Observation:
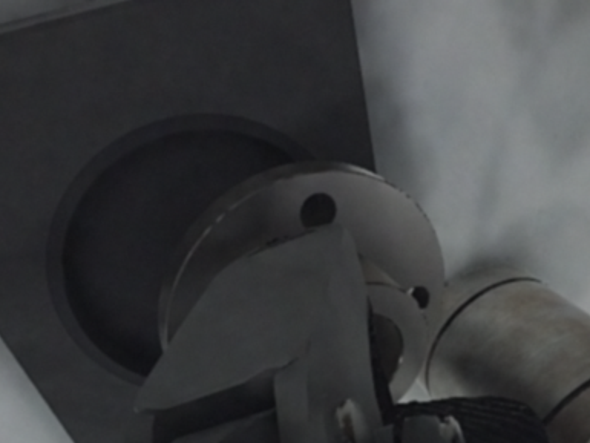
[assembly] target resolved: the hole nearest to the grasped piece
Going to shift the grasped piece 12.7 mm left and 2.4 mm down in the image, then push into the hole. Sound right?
No. Tilt the grasped piece's rear end 3° left, pivoting on its leading end. Then make that move, and guide it straight in.
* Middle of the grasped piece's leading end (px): (305, 307)
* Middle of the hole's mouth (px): (213, 272)
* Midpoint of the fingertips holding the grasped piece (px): (337, 338)
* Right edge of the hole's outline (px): (339, 248)
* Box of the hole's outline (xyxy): [61, 129, 339, 385]
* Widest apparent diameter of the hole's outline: 280 px
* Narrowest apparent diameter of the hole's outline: 253 px
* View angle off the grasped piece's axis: 35°
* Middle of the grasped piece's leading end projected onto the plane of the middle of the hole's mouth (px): (266, 252)
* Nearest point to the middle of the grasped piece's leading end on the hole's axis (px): (244, 331)
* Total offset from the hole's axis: 12.9 mm
